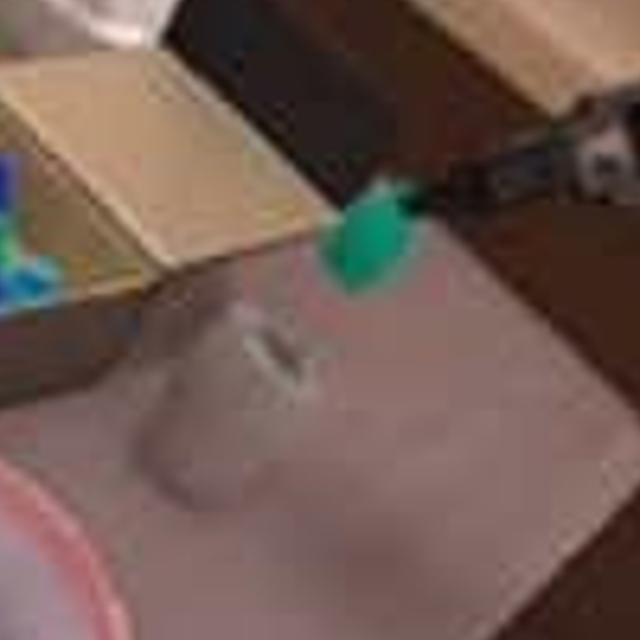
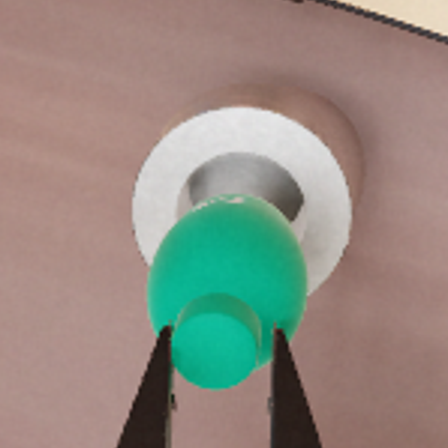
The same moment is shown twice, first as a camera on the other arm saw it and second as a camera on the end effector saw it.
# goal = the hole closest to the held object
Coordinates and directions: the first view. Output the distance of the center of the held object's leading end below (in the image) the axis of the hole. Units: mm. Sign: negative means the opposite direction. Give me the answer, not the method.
-4.7
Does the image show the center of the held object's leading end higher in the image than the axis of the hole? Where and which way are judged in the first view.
yes
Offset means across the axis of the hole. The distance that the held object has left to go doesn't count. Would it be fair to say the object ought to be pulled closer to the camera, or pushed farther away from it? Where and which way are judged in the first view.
pulled
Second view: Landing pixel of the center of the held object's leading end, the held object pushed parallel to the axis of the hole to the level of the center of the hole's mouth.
(246, 195)
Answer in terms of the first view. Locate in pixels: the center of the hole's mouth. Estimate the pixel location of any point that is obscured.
(278, 351)
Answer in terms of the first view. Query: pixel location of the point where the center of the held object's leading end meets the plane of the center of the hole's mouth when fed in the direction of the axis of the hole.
(271, 340)
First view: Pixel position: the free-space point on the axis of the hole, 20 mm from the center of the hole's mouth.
(315, 313)
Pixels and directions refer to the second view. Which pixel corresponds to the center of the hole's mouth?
(240, 215)
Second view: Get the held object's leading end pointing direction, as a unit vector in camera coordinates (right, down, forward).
[0.23, -0.25, 0.94]
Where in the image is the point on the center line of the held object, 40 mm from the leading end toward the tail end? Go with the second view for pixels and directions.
(214, 350)
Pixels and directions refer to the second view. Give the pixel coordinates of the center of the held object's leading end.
(235, 251)
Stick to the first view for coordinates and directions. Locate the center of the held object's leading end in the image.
(338, 271)
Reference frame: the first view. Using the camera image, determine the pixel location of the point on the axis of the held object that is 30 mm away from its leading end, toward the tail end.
(394, 214)
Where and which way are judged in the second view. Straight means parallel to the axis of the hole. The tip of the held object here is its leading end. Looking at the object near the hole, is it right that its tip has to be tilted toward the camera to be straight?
No
